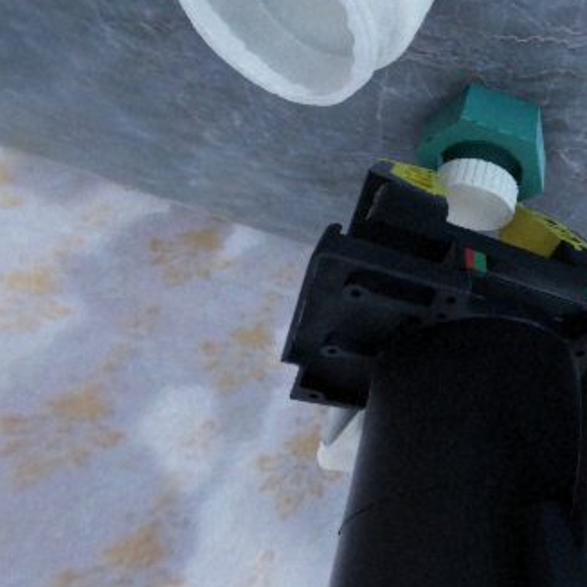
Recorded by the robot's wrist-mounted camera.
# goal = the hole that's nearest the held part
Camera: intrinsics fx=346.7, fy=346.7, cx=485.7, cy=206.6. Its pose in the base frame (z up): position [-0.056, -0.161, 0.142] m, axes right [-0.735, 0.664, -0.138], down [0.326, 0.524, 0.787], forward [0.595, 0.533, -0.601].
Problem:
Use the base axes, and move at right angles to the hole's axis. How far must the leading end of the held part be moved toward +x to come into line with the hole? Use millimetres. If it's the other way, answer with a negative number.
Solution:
-5
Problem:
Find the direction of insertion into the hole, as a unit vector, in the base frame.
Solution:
[0.00, 0.00, -1.00]
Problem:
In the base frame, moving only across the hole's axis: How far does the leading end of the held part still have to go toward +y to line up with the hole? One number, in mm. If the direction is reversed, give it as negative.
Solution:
-4
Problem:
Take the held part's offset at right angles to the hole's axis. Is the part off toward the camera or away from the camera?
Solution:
away from the camera
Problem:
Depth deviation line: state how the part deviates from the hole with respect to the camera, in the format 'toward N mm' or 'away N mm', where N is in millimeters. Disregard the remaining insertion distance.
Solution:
away 7 mm
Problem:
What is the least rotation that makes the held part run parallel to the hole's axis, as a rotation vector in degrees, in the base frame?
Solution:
[2, -5, 0]
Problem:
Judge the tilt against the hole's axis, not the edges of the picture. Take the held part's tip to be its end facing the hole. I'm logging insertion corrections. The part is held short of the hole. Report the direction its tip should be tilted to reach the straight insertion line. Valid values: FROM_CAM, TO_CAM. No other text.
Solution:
FROM_CAM
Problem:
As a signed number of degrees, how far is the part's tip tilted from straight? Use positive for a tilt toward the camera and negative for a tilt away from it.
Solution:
+5°
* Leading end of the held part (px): (476, 185)
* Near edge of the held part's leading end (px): (482, 159)
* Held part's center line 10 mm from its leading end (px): (473, 201)
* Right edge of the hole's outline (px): (521, 181)
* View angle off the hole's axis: 48 deg
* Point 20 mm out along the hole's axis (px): (473, 204)
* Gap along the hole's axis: 3 mm
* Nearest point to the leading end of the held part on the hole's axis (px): (479, 176)
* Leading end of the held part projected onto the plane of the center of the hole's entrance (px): (477, 181)
